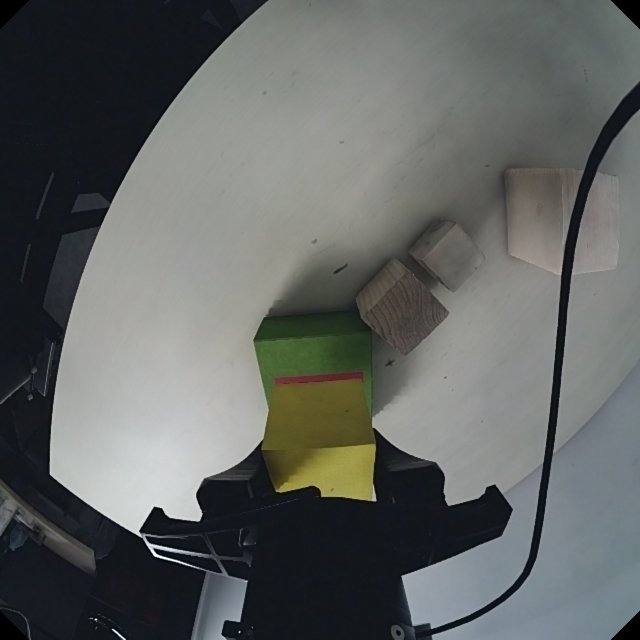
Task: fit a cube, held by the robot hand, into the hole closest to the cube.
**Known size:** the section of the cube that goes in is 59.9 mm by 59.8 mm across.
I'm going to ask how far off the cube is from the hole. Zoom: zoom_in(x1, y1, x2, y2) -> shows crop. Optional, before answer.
zoom_in(190, 310, 440, 560)
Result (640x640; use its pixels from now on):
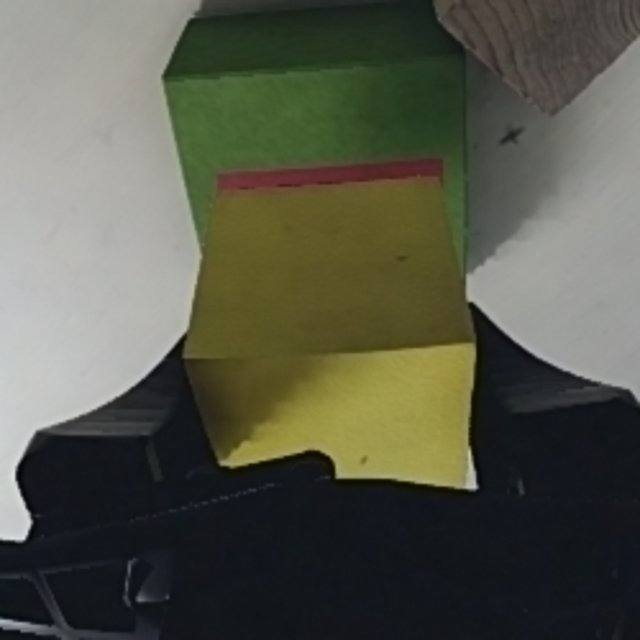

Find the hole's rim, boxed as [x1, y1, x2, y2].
[235, 174, 428, 321]

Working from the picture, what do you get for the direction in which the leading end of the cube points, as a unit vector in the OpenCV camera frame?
[-0.02, -0.39, 0.92]

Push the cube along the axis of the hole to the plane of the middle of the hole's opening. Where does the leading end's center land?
[334, 196]

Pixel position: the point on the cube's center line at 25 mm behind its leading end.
[335, 330]

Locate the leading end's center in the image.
[333, 268]

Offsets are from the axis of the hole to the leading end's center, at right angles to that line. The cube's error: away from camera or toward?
Toward the camera.

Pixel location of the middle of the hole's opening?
[337, 254]

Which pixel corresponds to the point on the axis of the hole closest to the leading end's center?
[337, 328]

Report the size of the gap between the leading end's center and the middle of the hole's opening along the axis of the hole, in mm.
35

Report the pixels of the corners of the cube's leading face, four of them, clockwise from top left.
[212, 189], [439, 174], [438, 331], [244, 344]

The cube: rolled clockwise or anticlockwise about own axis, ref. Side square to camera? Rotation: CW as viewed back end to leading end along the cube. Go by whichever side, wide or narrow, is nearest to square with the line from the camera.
Anticlockwise
